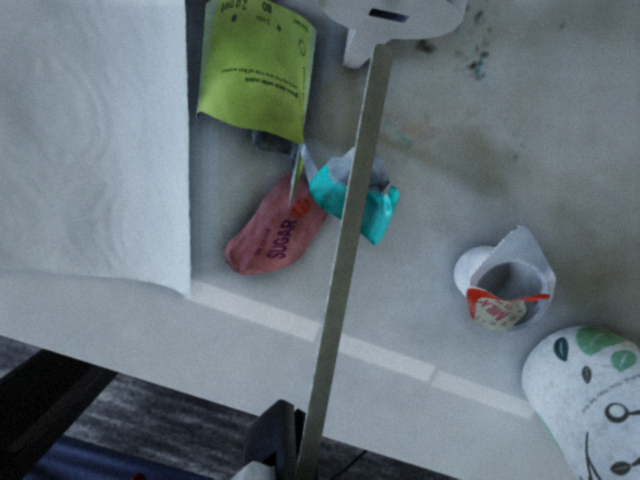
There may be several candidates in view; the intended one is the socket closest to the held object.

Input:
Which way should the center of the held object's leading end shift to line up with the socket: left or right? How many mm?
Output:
0 mm
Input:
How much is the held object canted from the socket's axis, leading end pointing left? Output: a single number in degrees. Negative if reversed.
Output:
1
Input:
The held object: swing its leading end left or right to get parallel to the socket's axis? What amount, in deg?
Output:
1° right
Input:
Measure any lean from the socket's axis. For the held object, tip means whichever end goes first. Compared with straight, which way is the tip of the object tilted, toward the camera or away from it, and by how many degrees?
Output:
Away from the camera, 10°
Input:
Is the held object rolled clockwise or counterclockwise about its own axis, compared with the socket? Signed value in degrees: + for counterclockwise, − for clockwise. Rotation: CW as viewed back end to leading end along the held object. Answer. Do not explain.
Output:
-8
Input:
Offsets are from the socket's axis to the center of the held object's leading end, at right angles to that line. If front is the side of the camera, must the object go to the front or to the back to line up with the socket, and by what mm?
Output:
To the front, 5 mm.
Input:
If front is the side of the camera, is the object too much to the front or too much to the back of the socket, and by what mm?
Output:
Too much to the back, 5 mm.
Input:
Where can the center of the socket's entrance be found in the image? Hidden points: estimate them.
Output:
x=388, y=15
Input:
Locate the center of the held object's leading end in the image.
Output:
x=384, y=45
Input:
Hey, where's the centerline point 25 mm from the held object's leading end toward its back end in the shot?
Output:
x=367, y=136
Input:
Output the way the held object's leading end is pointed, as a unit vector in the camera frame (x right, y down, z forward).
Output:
[0.17, -0.98, -0.09]
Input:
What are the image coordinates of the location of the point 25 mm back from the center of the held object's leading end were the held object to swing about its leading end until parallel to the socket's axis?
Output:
x=366, y=138
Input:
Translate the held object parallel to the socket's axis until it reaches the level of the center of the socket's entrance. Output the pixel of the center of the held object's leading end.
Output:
x=388, y=22
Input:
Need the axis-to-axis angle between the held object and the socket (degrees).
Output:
10
